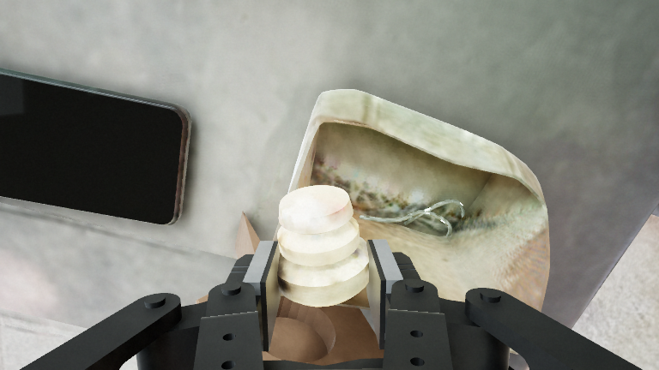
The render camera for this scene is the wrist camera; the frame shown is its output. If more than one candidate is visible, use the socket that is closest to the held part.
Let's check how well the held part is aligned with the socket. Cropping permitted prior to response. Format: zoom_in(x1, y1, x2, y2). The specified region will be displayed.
zoom_in(170, 120, 420, 370)
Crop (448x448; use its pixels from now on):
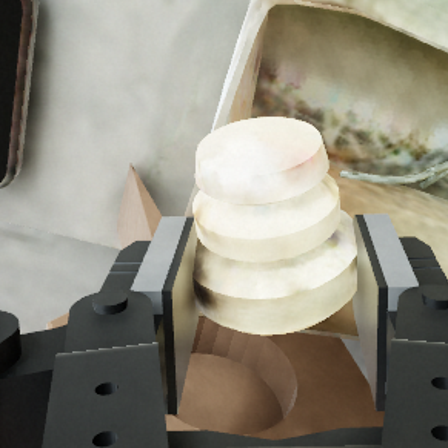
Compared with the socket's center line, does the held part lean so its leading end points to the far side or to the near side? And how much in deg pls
far side, 4°
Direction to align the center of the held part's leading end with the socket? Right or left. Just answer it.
left
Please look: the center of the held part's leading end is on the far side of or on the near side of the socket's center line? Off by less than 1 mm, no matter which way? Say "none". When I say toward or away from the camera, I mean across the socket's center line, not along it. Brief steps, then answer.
Leading end at [277, 290], socket at [221, 371]
Gap along the axis ≈ 44.8 mm
Pushed straight in, it lands at [227, 440]
Its miss has a component of 63.4 px to the near side
Scale that way ≈ 3.06 px/mm
Offset = 63.4 / 3.06 = 20.7 mm
Answer: near side
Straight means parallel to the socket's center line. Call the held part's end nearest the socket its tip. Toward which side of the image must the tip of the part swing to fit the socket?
Left
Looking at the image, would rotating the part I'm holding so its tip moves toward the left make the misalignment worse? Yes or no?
No
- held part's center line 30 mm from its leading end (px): [261, 165]
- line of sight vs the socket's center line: 47°
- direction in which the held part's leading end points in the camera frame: [0.10, 0.90, 0.42]
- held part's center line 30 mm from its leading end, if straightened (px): [317, 169]
